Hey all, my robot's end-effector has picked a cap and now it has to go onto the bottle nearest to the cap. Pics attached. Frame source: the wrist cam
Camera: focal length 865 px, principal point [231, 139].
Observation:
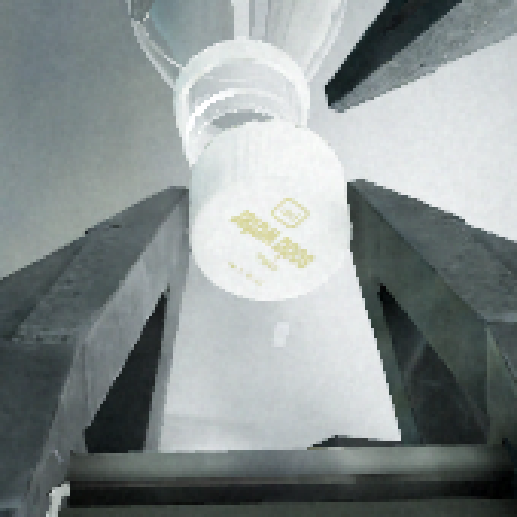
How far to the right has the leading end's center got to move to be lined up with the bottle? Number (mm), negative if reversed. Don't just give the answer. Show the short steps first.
Leading end at [266, 184], bottle at [243, 153]
Gap along the axis ≈ 14.8 mm
Pushed straight on, it lands at [263, 143]
Its miss has a component of 20.1 px to the right
Scale that way ≈ 4.67 px/mm
Offset = 20.1 / 4.67 = 4.3 mm
Answer: -4.3
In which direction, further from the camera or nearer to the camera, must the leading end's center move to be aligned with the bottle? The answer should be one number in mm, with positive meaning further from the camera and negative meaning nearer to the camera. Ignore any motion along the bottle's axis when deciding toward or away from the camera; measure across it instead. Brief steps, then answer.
Leading end at [266, 184], bottle at [243, 153]
Gap along the axis ≈ 14.8 mm
Pushed straight on, it lands at [263, 143]
Its miss has a component of 9.2 px nearer to the camera
Scale that way ≈ 3.88 px/mm
Offset = 9.2 / 3.88 = 2.4 mm
Answer: 2.4
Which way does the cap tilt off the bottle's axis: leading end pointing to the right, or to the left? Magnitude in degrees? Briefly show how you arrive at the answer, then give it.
Leading end at [266, 184]
10 mm back along its center line: [268, 214]
If it were straight, that would be at [269, 215]
The difference has a component of 1.0 px to the left
At about 5.29 px/mm, that's 1.0 / 5.29 = 0.2 mm
Its back end leans asin(0.2 / 10) = 1° that way, so its leading end points to the right
Answer: 1 deg right
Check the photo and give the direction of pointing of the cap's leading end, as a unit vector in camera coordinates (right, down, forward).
[0.01, -0.53, 0.85]
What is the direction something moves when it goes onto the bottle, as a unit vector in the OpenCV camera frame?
[-0.01, -0.55, 0.84]
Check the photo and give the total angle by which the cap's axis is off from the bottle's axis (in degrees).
2
